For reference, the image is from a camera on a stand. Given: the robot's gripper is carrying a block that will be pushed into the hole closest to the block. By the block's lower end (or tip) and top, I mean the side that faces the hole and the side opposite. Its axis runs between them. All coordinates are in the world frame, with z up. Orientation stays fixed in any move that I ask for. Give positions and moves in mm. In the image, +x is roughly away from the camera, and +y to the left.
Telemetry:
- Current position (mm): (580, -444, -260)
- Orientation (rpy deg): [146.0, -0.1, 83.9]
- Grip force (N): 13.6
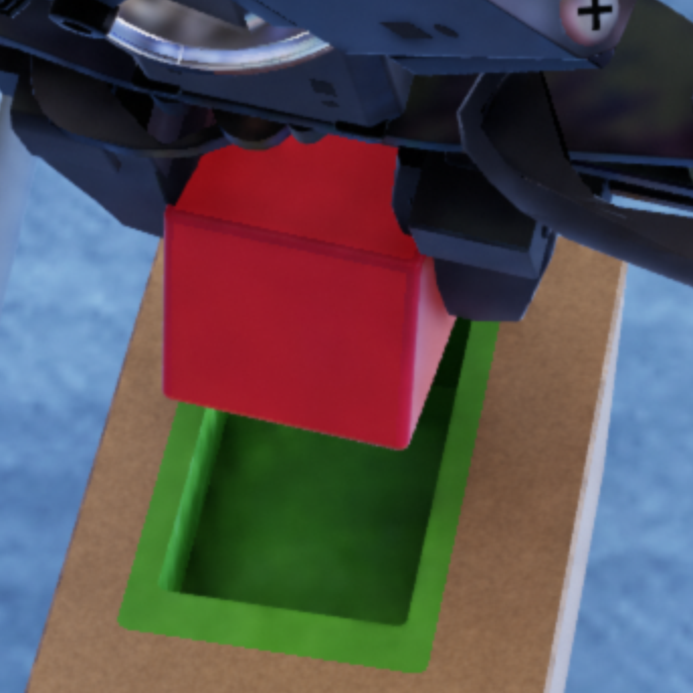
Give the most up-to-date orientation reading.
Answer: [146.0, -0.1, 83.9]

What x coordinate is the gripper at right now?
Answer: 580 mm
